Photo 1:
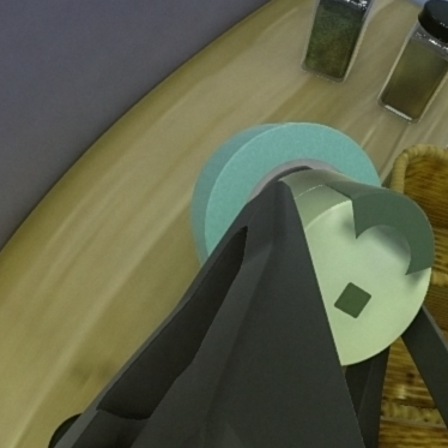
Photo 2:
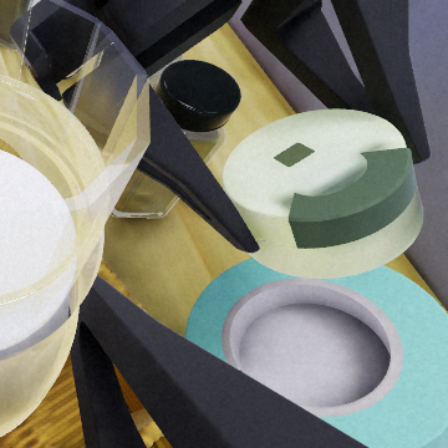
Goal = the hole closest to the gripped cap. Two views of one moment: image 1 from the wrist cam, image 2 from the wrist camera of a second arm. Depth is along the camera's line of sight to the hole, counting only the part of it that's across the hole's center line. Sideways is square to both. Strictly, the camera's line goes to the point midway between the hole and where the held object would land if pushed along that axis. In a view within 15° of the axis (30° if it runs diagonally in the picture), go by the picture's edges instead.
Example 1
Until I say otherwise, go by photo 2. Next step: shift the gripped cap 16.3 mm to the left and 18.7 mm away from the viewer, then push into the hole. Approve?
No. That move goes the wrong way. Tilt the gripped cap's back end 3 deg toward the viewer, pivoting on its leading end. Move the gripped cap 16.3 mm to the left and 18.7 mm toward the viewer. Then push it straight in.

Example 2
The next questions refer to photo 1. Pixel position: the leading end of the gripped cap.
[312, 250]

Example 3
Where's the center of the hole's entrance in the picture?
[303, 224]

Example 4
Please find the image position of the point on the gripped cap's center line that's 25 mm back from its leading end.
[353, 282]

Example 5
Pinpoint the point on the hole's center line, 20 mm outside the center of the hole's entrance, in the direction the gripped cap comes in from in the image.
[325, 234]

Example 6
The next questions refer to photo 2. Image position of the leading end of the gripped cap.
[319, 217]

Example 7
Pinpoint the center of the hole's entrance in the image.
[302, 341]

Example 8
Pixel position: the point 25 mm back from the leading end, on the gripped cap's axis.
[305, 168]

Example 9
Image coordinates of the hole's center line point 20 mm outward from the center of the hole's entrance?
[293, 319]

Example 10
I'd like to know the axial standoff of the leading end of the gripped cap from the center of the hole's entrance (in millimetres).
55.6 mm

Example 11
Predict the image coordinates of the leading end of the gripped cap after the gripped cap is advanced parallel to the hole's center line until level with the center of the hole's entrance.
[338, 294]

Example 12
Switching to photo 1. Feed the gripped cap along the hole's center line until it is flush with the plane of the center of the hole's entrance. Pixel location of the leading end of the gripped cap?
[252, 215]
